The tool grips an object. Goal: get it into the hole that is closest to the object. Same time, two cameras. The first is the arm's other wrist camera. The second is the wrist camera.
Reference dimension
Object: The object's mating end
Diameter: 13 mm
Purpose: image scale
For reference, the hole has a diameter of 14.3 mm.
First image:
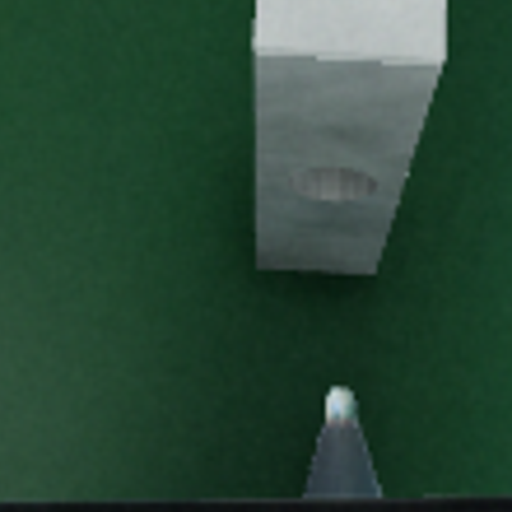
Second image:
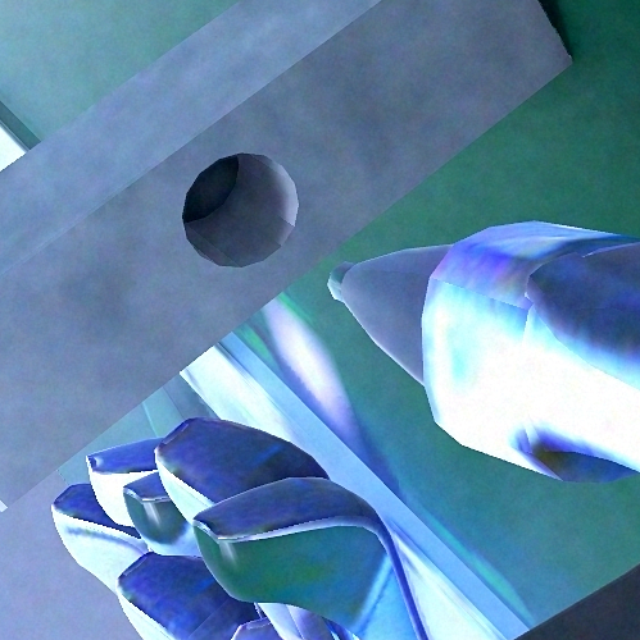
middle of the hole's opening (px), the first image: [332, 184]
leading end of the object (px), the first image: [340, 389]
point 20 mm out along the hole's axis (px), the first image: [328, 305]
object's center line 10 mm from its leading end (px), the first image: [341, 456]
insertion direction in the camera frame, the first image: [0.02, -0.95, 0.30]
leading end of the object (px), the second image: [339, 279]
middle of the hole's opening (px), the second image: [241, 210]
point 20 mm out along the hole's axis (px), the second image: [306, 256]
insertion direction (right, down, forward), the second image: [-0.59, -0.25, 0.77]
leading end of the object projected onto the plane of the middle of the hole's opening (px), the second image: [227, 199]
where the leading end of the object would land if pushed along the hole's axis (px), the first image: [347, 184]
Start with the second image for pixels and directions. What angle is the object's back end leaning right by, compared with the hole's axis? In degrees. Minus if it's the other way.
6
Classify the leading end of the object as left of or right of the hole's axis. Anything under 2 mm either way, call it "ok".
ok
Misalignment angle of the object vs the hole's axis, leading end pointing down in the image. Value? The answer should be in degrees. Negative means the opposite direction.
7
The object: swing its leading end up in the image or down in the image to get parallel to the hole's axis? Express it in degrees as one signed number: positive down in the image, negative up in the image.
-7
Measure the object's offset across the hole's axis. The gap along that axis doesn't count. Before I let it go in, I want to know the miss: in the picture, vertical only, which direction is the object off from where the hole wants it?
Up
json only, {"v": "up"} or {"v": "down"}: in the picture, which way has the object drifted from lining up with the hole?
{"v": "up"}
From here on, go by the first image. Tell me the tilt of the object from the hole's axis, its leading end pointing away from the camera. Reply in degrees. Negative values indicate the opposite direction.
-9
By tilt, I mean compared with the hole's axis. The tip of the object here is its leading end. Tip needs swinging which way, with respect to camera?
Away from the camera.
